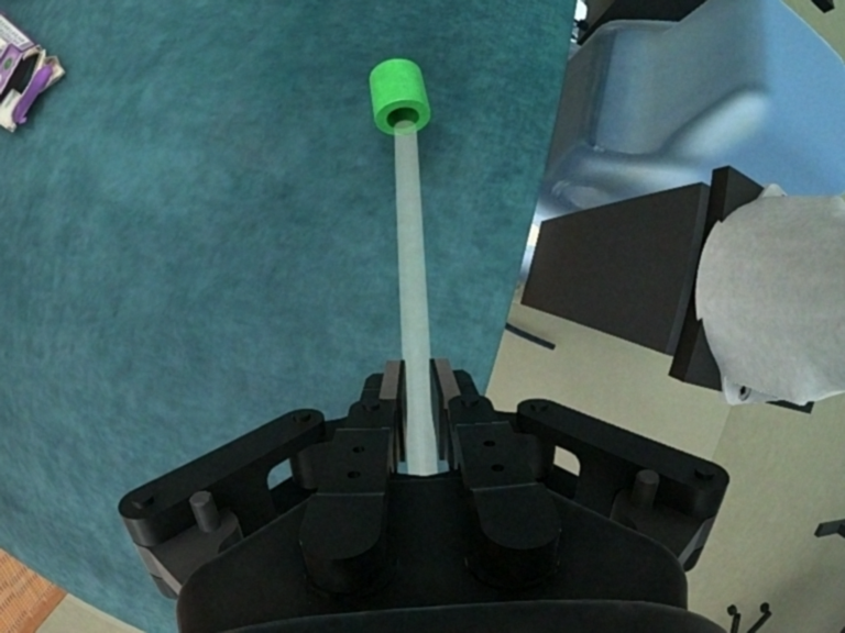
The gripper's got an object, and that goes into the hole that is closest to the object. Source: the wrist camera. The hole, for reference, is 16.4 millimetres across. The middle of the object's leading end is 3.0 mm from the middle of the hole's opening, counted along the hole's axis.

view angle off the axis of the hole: 49 degrees
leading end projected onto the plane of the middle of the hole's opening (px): (404, 123)
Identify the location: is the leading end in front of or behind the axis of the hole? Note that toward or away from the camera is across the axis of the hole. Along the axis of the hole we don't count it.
behind
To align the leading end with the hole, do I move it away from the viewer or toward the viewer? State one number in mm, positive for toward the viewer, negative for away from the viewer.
4
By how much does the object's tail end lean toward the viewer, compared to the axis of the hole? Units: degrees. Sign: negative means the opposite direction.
4
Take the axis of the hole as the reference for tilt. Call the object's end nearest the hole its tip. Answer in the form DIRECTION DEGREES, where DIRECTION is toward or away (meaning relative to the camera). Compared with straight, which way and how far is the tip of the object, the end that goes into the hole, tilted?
away 4
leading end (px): (405, 127)
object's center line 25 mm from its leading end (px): (407, 166)
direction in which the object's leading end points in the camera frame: [-0.05, -0.95, 0.29]
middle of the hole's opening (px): (402, 118)
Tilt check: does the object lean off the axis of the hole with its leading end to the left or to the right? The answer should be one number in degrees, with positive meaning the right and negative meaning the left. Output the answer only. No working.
5
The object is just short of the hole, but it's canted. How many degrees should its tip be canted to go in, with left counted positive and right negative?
+5°
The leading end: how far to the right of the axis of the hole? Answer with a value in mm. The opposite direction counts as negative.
0
